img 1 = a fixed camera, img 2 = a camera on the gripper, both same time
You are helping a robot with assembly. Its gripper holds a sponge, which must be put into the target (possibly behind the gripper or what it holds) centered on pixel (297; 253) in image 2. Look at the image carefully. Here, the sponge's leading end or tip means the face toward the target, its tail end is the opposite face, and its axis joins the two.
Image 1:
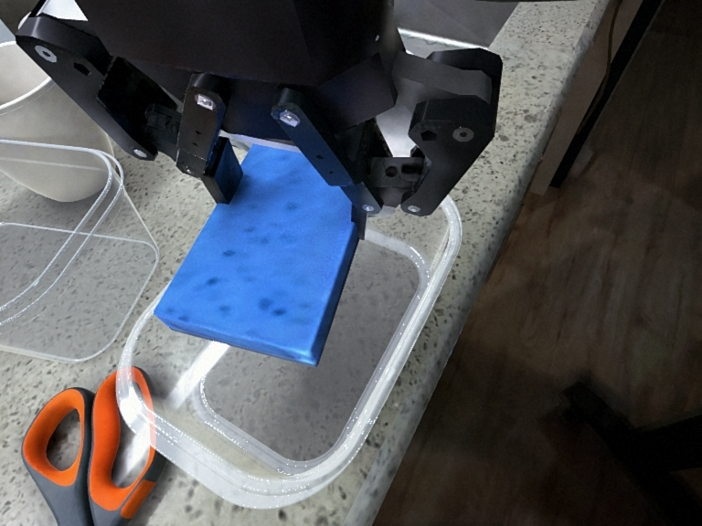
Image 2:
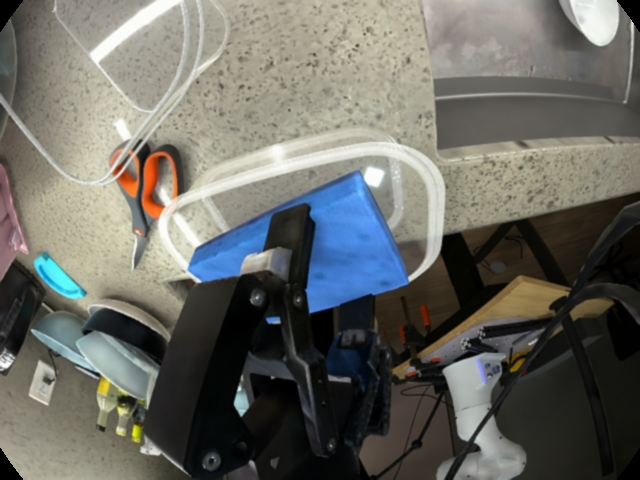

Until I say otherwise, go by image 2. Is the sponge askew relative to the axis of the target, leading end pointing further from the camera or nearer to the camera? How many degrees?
0°
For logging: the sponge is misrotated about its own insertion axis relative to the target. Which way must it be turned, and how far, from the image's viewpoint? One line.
clockwise 14 degrees
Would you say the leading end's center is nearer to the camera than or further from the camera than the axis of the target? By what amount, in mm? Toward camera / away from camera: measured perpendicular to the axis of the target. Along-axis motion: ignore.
nearer, 14 mm
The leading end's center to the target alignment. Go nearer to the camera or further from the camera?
further
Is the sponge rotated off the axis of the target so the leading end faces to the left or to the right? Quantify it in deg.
0°
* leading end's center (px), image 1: [285, 250]
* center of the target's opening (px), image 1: [303, 279]
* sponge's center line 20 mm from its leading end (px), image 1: [276, 226]
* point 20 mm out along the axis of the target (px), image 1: [296, 258]
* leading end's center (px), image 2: [298, 253]
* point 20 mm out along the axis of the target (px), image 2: [296, 277]
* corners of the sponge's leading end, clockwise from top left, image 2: [195, 246], [359, 167], [403, 258], [263, 302]
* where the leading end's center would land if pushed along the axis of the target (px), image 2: [299, 239]
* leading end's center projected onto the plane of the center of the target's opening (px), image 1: [289, 262]
